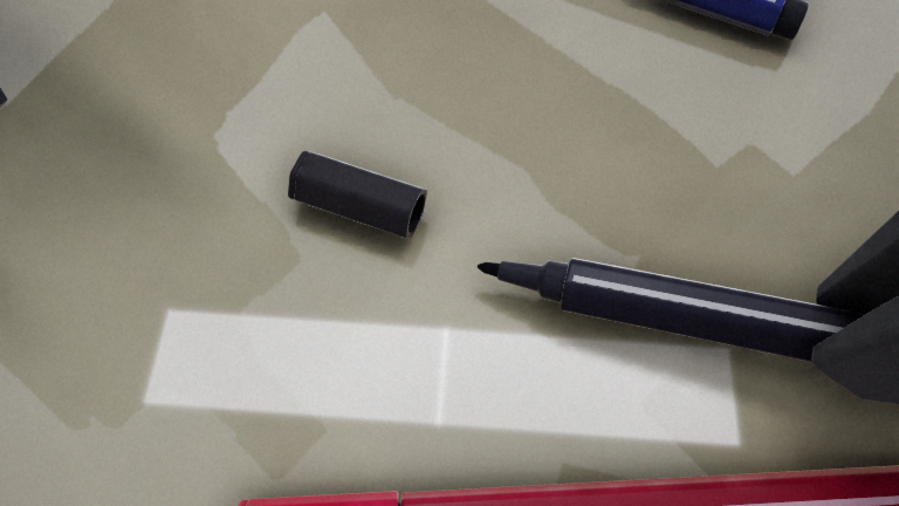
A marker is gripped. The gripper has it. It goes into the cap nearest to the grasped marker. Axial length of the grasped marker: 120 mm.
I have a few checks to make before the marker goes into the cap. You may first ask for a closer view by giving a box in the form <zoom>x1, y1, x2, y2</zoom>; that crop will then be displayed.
<zoom>340, 80, 660, 400</zoom>
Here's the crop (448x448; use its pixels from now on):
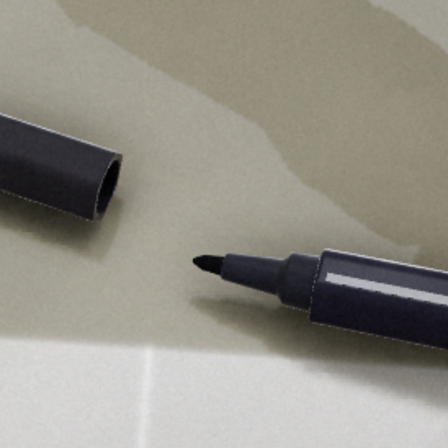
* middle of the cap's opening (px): (107, 187)
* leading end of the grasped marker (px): (192, 260)
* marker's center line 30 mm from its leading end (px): (409, 302)
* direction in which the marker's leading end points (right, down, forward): [-0.96, -0.19, 0.22]
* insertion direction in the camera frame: [-0.93, -0.32, 0.18]
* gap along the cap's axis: 15.5 mm
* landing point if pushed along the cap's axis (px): (89, 225)
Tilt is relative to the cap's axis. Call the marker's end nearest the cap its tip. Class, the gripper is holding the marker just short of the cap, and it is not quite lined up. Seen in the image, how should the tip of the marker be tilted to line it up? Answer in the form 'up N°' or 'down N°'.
up 7.6°
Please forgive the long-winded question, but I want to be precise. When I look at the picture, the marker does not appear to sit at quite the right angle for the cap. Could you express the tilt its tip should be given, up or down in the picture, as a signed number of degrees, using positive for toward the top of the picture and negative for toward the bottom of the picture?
+7.6°
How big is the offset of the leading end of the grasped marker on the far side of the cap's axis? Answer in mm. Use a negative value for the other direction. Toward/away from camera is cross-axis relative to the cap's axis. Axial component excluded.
-3.5
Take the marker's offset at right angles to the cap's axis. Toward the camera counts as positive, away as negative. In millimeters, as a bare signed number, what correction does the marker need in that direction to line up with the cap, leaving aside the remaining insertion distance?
-3.5
